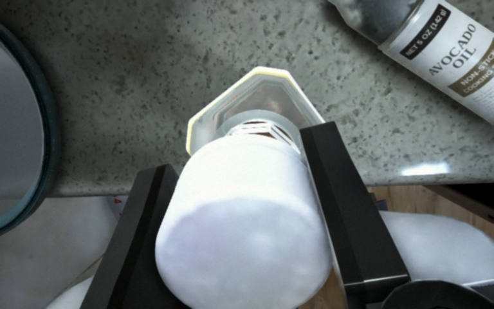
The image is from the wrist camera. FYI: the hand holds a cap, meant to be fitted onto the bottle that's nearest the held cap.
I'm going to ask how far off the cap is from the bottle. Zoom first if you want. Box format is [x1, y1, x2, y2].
[110, 60, 350, 300]
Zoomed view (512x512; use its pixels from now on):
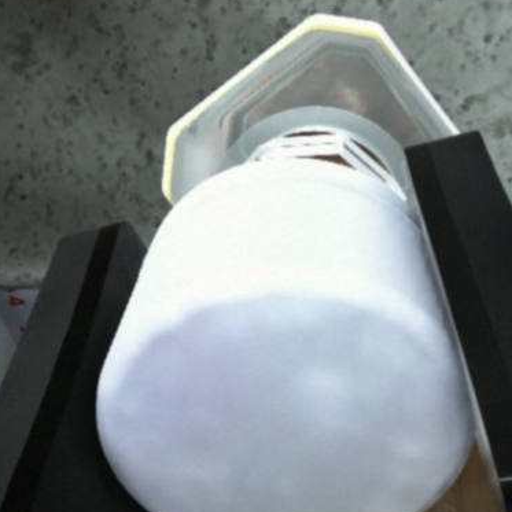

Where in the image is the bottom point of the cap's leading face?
[294, 403]

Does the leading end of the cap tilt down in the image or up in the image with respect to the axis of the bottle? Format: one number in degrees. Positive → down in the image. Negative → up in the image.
-14

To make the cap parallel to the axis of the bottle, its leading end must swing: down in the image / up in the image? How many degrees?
14° down

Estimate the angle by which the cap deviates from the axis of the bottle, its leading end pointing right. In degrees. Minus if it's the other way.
-3

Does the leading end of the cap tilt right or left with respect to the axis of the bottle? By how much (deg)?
3° left

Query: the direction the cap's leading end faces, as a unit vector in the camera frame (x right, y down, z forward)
[0.03, -0.40, 0.91]

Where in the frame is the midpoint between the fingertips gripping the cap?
[289, 247]

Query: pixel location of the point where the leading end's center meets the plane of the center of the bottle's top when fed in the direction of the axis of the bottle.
[299, 266]

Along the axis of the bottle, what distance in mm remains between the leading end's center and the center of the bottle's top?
Hard to tell when looking along the axis: about 3 to 14 mm. A side view would settle it.

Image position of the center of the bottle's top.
[306, 244]

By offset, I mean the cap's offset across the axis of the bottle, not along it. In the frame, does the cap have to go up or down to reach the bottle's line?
It has to go up in the frame.

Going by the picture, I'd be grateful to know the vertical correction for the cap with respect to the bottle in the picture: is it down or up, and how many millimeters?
Up, 2.8 mm

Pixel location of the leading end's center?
[293, 288]

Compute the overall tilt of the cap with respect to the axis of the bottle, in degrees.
15
